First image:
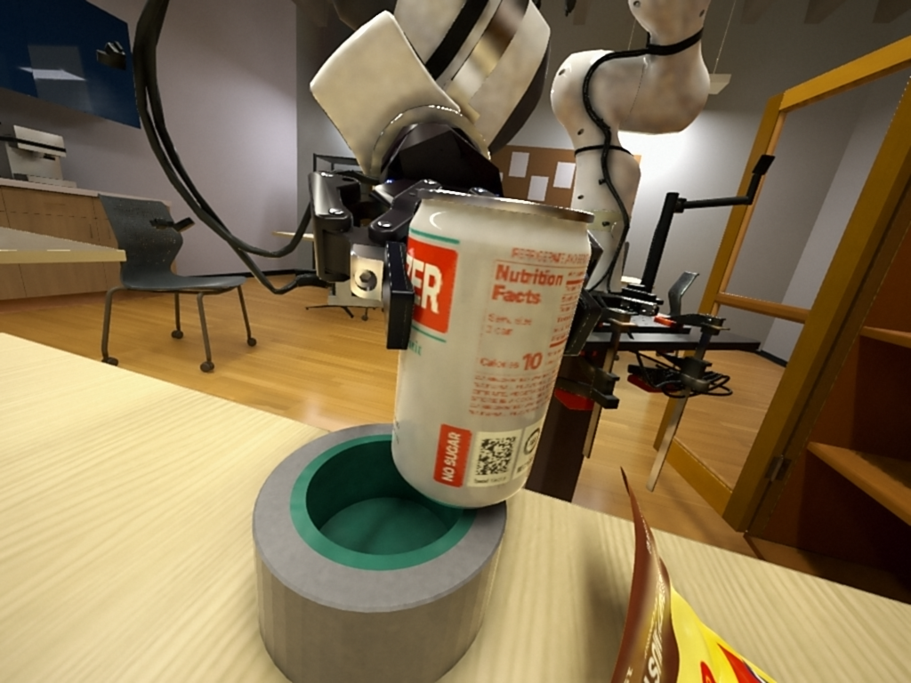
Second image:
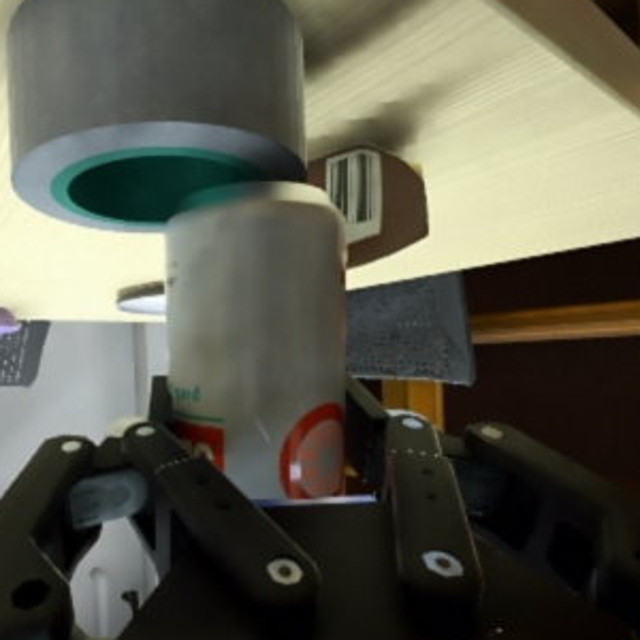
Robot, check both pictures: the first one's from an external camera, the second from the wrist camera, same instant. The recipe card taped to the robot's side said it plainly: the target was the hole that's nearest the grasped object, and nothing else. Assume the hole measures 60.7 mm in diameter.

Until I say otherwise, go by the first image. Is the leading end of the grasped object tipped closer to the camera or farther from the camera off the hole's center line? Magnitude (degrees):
5 deg farther
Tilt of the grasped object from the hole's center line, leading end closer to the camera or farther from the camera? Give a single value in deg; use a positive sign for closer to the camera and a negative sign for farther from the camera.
-5
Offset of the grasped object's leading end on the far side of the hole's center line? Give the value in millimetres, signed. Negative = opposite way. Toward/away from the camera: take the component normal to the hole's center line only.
11.9
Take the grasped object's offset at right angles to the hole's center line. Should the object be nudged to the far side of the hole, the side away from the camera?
No
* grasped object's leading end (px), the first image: (458, 464)
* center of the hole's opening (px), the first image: (389, 485)
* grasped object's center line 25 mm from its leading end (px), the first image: (467, 415)
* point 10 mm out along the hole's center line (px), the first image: (391, 464)
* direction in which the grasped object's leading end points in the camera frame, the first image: [-0.13, 0.92, 0.37]
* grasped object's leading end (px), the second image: (252, 201)
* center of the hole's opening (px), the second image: (162, 195)
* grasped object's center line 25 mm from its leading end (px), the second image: (253, 280)
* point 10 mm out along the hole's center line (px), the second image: (163, 225)
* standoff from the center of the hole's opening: 4.3 mm
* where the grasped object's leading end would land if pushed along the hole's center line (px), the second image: (252, 188)
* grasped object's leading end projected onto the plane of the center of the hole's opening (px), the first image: (457, 473)
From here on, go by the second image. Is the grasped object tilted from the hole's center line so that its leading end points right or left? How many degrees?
1 deg right
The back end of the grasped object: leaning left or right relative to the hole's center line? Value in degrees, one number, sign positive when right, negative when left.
-1
